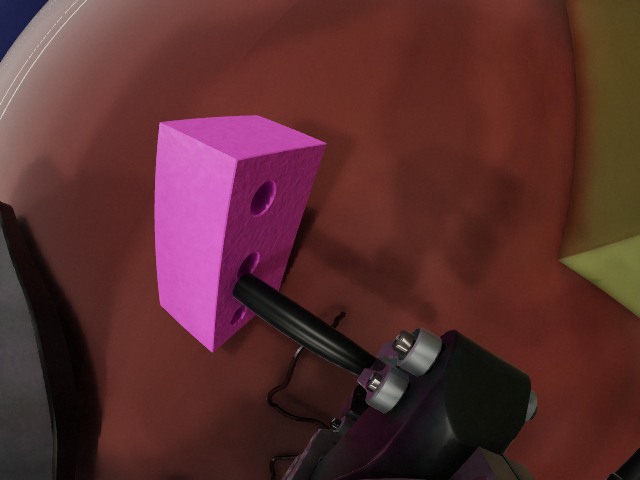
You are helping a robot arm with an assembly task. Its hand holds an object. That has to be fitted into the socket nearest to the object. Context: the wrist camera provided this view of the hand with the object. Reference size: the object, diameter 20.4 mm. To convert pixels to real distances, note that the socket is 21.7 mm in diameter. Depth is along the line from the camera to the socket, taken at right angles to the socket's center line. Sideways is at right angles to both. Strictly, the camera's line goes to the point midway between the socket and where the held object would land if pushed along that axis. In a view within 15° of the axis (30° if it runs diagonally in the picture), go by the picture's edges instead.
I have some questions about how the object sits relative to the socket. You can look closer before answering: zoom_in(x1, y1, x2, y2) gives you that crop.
zoom_in(190, 230, 340, 380)
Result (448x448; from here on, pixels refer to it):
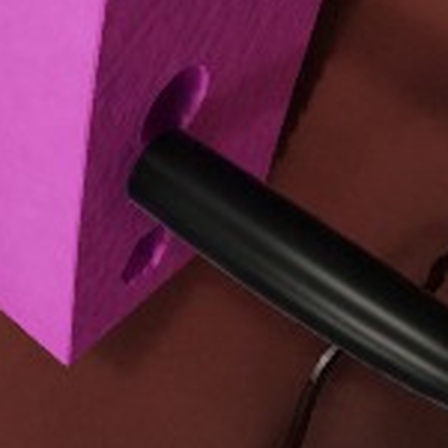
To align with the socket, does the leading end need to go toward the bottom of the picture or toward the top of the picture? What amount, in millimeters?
Up, 11.9 mm
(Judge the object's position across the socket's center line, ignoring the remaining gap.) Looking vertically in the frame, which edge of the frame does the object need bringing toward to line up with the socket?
The top edge
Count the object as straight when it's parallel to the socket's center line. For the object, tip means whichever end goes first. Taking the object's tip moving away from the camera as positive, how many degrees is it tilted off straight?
-3°
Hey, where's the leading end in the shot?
(153, 162)
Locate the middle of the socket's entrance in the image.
(175, 109)
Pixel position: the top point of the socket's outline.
(204, 67)
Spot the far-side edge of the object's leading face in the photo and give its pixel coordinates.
(166, 169)
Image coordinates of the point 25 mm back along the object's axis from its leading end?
(246, 227)
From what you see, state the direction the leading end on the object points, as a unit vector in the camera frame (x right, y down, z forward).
[-0.84, -0.50, 0.20]
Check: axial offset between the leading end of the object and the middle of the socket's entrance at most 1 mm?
Yes
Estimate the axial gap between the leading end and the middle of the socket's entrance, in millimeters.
0.7 mm
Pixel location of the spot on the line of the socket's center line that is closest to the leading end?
(177, 111)
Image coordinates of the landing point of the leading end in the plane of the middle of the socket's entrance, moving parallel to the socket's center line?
(151, 160)
